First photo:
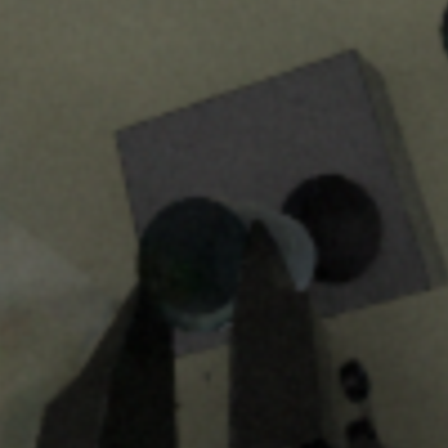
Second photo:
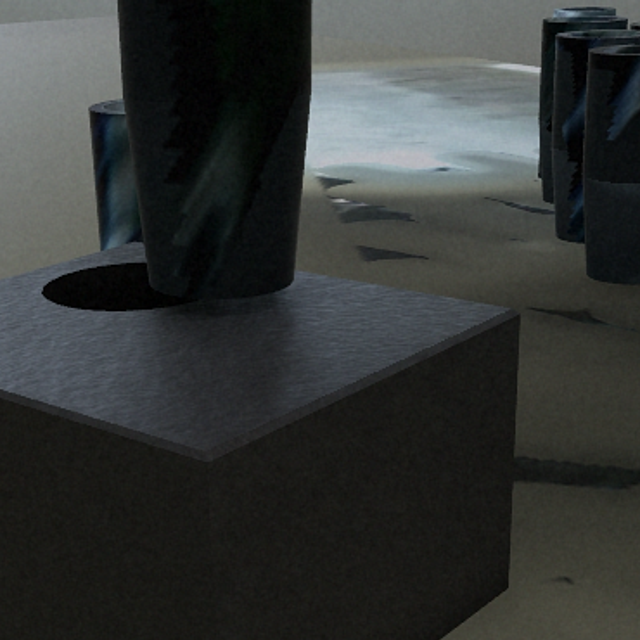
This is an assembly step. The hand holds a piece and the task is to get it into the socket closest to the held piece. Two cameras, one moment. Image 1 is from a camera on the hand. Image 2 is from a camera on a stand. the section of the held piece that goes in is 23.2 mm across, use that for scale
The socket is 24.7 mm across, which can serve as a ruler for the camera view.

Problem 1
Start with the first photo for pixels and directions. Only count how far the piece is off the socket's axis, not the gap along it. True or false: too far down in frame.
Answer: True

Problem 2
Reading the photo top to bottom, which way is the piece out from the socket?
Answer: Toward the bottom

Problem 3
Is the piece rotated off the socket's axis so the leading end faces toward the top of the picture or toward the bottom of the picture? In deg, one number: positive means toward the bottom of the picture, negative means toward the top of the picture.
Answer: -1.0

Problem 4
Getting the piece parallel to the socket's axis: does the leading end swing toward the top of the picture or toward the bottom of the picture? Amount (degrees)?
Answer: Down, 1.0 degrees

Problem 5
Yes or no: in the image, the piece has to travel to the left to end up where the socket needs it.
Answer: No

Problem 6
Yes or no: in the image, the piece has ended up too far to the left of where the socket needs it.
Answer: Yes
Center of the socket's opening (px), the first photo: [329, 228]
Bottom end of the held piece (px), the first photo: [276, 256]
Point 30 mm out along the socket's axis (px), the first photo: [294, 225]
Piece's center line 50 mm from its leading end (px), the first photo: [199, 263]
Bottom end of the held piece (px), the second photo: [221, 280]
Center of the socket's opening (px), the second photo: [133, 285]
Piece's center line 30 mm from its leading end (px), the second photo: [215, 40]
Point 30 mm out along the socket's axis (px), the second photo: [118, 56]
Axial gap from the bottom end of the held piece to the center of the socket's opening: 2.0 mm
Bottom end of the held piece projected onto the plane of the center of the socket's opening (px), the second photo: [222, 295]
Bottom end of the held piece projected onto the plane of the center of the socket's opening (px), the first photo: [279, 256]

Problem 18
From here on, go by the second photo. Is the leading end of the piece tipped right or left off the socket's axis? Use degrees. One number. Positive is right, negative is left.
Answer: -0.9

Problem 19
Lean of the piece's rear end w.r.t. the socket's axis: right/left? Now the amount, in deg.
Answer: Right, 0.9 degrees

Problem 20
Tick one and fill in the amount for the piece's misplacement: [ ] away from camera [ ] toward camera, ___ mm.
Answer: Toward camera, 7.4 mm

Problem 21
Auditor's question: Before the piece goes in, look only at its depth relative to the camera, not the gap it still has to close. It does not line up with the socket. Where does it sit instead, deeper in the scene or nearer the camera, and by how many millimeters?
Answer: Nearer the camera, 7.4 mm
